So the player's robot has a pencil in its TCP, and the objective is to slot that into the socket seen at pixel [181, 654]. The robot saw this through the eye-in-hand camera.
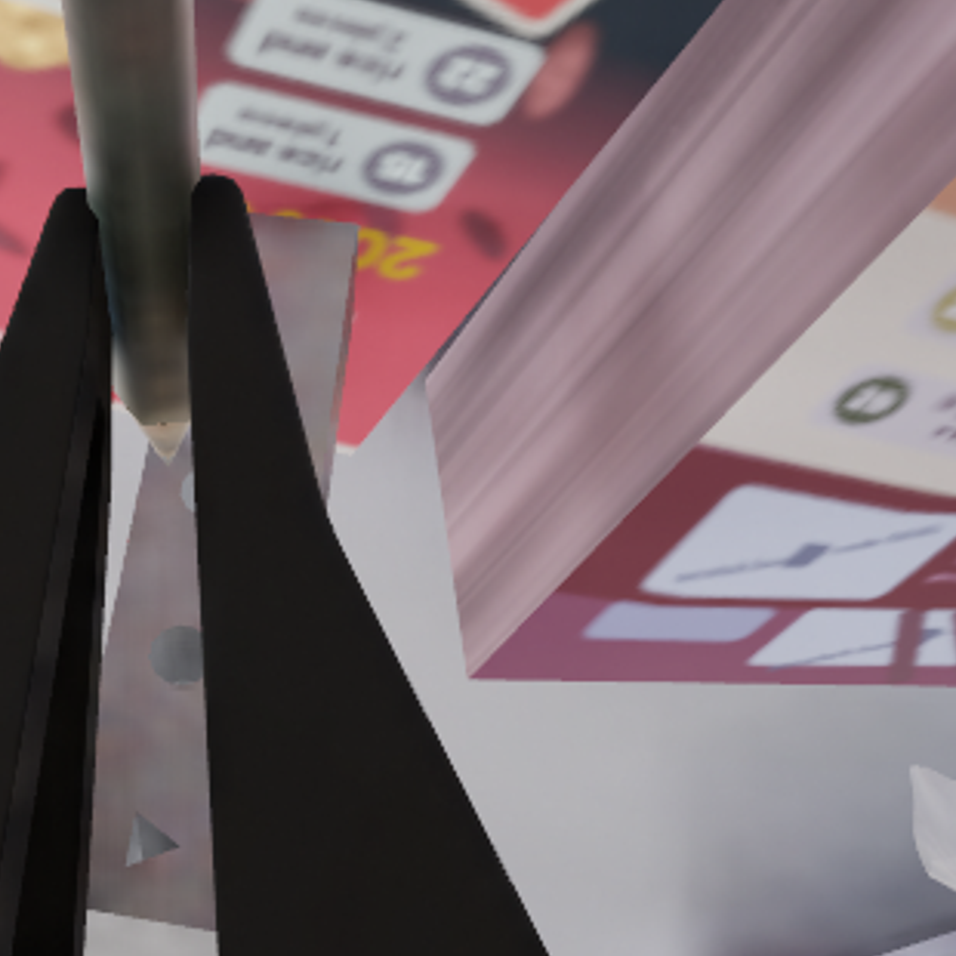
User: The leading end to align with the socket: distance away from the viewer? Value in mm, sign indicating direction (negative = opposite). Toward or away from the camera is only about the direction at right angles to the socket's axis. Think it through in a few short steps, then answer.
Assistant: Leading end at (168, 467), socket at (181, 654)
Gap along the axis ≈ 19.2 mm
Pushed straight in, it lands at (175, 567)
Its miss has a component of 88.0 px away from the viewer
Scale that way ≈ 8.87 px/mm
Offset = 88.0 / 8.87 = 9.9 mm
So: -9.9

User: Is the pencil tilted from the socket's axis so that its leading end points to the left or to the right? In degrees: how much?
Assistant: 0°

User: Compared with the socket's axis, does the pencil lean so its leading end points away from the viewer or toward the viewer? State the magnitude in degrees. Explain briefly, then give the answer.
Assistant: If it were straight, the pencil would be seen about 32° from end-on
It's seen about 26° from end-on
Its tail end leans 32 - 26 = 6° toward the viewer, so its leading end points away from the viewer
So: 6° away

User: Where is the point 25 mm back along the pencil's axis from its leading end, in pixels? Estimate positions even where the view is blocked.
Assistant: (157, 335)

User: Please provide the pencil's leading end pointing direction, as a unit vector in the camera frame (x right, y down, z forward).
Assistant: [0.07, 0.54, 0.84]

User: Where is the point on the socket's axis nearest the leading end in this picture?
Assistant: (174, 559)
